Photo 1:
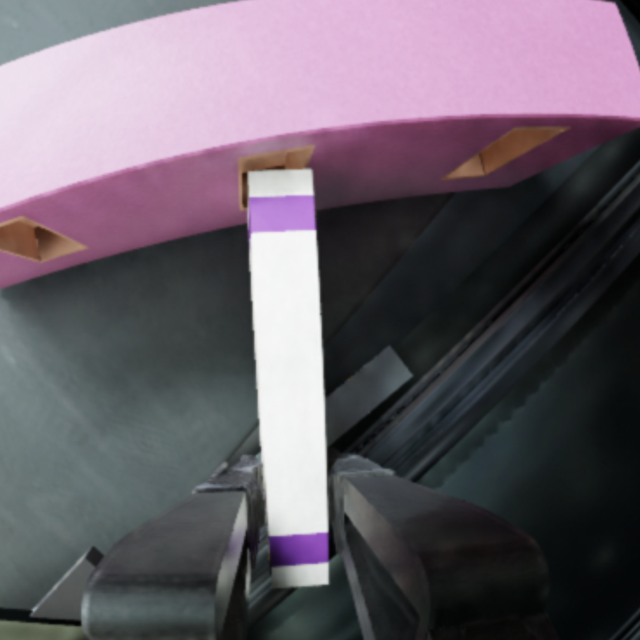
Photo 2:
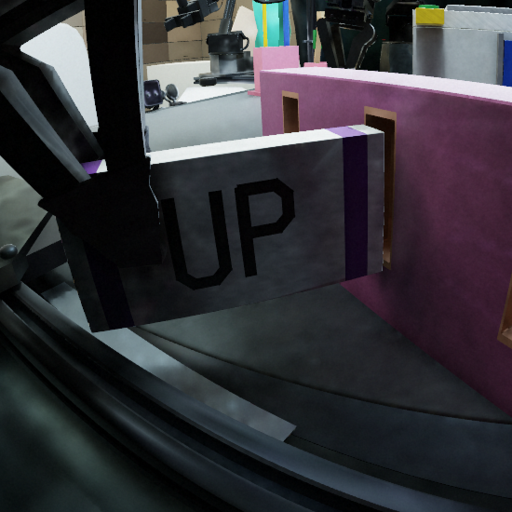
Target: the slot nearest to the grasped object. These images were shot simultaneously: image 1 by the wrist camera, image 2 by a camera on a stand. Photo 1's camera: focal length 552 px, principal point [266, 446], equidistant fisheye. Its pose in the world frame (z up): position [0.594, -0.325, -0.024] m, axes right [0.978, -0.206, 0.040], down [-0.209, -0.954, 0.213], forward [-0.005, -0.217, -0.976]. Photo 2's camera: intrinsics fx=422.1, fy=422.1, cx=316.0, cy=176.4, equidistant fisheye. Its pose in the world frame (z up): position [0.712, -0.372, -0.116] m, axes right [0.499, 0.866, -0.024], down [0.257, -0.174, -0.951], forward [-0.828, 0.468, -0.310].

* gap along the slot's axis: 2.3 mm
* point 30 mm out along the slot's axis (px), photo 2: [298, 208]

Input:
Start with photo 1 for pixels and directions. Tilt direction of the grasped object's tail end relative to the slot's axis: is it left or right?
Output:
left

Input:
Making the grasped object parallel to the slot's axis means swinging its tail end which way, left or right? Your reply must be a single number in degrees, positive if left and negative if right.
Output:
-8.7
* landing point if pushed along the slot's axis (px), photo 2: [379, 198]
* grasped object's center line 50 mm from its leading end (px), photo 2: [222, 227]
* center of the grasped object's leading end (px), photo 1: [274, 193]
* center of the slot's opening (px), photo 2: [378, 189]

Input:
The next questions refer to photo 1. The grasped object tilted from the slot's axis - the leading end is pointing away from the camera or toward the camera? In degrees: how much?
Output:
toward, 0.1°
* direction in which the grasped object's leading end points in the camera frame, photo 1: [-0.06, -0.97, -0.23]
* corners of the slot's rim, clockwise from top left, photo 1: [241, 160], [310, 148], [291, 199], [242, 208]
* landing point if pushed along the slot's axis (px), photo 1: [272, 185]
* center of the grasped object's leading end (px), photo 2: [373, 199]
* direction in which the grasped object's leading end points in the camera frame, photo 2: [0.93, -0.15, 0.33]
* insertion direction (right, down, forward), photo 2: [0.87, -0.17, 0.47]

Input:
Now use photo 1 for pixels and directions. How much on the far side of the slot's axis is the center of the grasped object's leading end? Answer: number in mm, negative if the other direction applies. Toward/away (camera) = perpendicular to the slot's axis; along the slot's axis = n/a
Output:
+2.8
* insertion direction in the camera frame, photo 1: [-0.21, -0.95, -0.22]
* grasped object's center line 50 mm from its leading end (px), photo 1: [285, 384]
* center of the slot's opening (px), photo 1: [271, 183]
